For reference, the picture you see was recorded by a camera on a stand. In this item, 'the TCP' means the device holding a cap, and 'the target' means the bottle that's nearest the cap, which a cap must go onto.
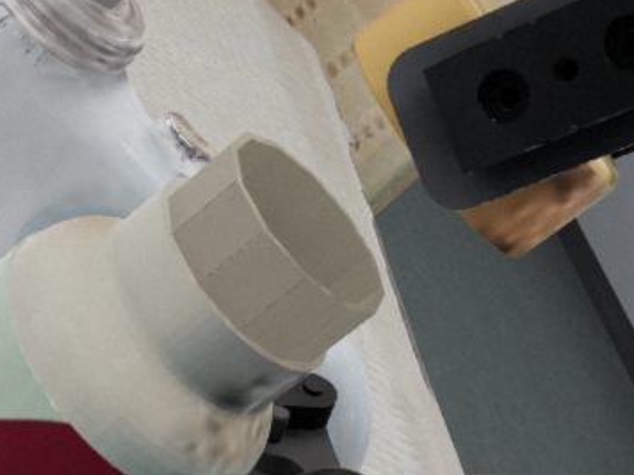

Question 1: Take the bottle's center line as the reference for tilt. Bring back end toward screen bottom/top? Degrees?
Toward screen top, 2°
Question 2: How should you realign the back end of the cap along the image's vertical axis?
Tilt it up
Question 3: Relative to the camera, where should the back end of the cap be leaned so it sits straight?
Toward the camera
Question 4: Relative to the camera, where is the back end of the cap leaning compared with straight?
Away from the camera
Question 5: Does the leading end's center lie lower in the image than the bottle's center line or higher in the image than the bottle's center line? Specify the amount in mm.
Lower, 3.2 mm
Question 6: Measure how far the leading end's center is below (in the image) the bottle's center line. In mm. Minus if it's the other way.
3.2
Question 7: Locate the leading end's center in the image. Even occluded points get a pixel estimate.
[438, 145]
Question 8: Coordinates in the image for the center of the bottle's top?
[311, 221]
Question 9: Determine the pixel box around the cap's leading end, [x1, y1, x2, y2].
[351, 36, 520, 259]
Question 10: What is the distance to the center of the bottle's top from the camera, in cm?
20.8 cm
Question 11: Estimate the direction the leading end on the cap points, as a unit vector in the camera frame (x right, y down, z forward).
[-0.77, 0.57, 0.29]
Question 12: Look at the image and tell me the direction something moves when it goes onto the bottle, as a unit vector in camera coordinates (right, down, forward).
[-0.73, 0.59, 0.35]
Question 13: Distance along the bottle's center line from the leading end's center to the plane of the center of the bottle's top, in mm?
23.4 mm
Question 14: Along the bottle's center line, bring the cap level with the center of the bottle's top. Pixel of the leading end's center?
[322, 238]
